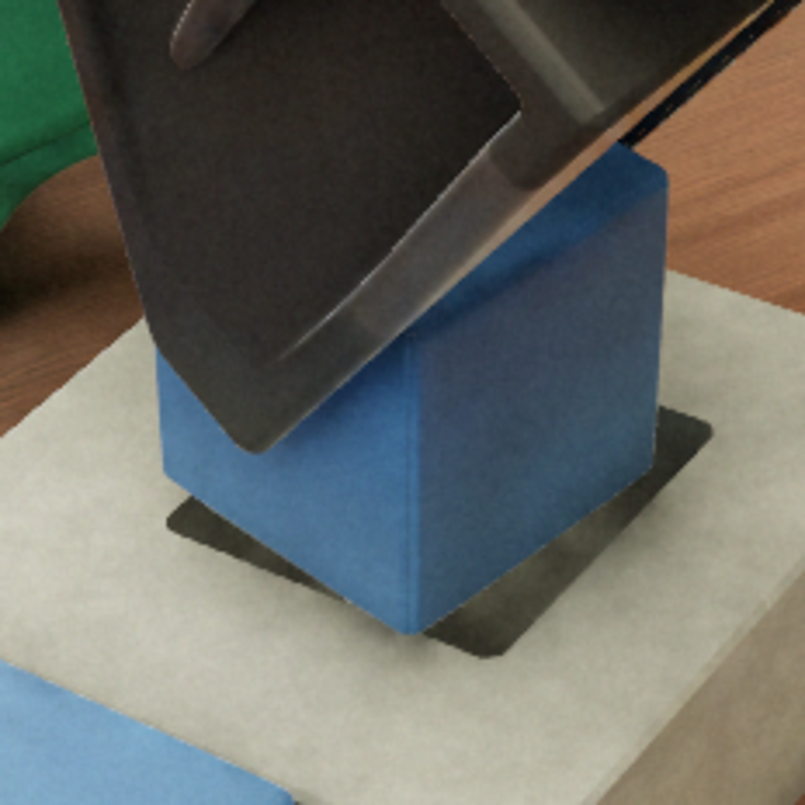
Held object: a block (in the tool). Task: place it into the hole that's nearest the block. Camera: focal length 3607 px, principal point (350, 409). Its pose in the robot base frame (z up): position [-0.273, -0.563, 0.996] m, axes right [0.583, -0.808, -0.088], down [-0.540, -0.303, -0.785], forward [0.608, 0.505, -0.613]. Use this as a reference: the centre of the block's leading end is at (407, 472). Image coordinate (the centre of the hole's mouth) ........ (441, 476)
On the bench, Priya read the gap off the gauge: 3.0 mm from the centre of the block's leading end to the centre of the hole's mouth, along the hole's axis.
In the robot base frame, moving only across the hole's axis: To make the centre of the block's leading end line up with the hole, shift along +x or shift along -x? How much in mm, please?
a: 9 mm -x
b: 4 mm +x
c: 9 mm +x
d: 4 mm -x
b

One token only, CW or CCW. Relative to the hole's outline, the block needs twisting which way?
CCW

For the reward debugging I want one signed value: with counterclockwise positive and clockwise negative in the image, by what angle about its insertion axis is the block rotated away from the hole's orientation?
-9°

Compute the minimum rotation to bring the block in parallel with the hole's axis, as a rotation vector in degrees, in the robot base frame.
[-5, -1, 0]

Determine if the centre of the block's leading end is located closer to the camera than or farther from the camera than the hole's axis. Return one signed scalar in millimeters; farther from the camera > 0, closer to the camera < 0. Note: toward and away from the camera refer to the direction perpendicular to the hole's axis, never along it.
-3

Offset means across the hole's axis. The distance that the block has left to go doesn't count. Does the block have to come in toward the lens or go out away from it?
out

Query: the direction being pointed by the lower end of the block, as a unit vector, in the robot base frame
[-0.02, 0.08, -1.00]

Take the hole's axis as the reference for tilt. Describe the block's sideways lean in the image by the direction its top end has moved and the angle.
Right, 5°

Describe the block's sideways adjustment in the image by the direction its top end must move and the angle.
Left, 5°

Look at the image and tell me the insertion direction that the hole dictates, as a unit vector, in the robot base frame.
[0.00, 0.00, -1.00]

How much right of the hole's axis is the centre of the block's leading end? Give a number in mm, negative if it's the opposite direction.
-3

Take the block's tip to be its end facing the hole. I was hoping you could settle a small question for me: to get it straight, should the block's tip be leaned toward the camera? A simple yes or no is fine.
Yes

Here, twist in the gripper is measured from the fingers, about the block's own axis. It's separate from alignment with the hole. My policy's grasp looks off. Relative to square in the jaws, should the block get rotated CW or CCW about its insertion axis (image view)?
CCW

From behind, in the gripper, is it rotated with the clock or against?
with
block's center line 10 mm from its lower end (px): (407, 375)
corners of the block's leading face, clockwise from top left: (153, 475), (405, 314), (661, 469), (410, 648)
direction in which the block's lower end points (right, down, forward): [0.01, 0.77, 0.64]
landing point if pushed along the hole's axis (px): (410, 501)
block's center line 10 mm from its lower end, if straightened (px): (397, 373)
